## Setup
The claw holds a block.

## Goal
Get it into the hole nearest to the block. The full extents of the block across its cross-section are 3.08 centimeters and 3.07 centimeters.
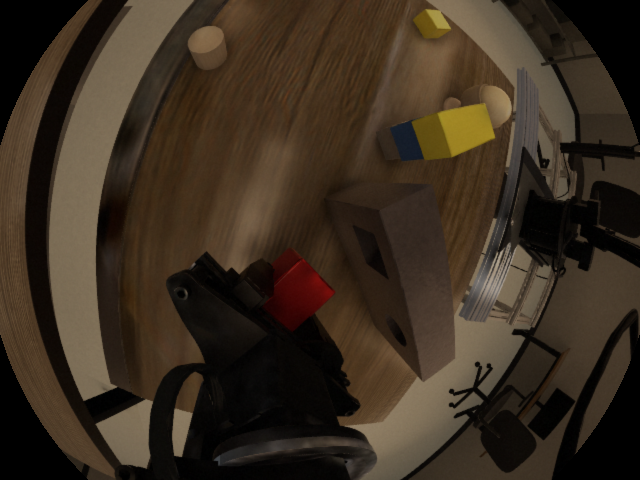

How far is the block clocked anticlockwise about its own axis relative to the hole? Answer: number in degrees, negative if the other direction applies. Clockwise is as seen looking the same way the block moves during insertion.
0
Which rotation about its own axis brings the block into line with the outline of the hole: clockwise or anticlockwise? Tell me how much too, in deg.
0 degrees
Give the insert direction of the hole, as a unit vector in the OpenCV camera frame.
[0.89, -0.44, 0.14]
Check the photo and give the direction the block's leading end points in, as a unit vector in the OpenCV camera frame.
[0.72, -0.68, 0.13]
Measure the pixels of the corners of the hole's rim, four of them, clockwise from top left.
(351, 224), (374, 234), (389, 280), (366, 263)
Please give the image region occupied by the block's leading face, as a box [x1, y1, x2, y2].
[290, 245, 337, 292]
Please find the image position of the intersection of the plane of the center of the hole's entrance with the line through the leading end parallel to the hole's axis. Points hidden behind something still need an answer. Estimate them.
(364, 241)
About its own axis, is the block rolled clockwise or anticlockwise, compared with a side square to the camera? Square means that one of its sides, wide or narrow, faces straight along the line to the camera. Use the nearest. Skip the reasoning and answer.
Clockwise
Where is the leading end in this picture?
(312, 268)
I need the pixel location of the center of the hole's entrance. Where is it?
(369, 250)
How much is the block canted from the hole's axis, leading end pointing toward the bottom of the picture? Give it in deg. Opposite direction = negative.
-17
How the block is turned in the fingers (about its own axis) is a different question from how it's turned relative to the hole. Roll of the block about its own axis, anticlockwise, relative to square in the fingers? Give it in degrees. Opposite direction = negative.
-5
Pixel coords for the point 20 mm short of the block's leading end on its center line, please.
(288, 290)
